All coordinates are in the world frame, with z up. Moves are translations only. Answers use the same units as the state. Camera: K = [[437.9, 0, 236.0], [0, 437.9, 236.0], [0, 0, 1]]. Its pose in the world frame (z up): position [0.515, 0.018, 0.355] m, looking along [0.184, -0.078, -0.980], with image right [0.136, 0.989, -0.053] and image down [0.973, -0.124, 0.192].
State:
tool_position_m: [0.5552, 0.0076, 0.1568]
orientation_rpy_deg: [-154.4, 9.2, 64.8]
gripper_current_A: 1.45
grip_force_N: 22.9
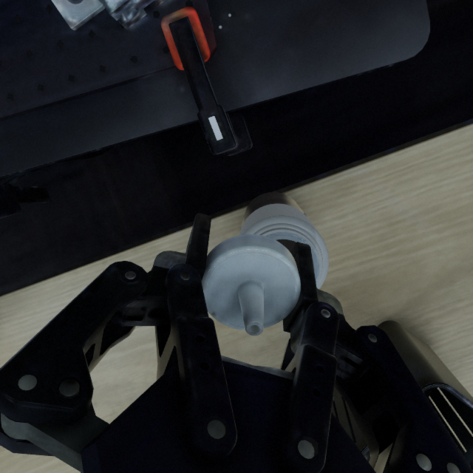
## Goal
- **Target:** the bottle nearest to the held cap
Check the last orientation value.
[-154.4, 9.2, 64.8]
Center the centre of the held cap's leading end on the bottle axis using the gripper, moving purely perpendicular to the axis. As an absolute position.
[0.5623, 0.0221, 0.1568]
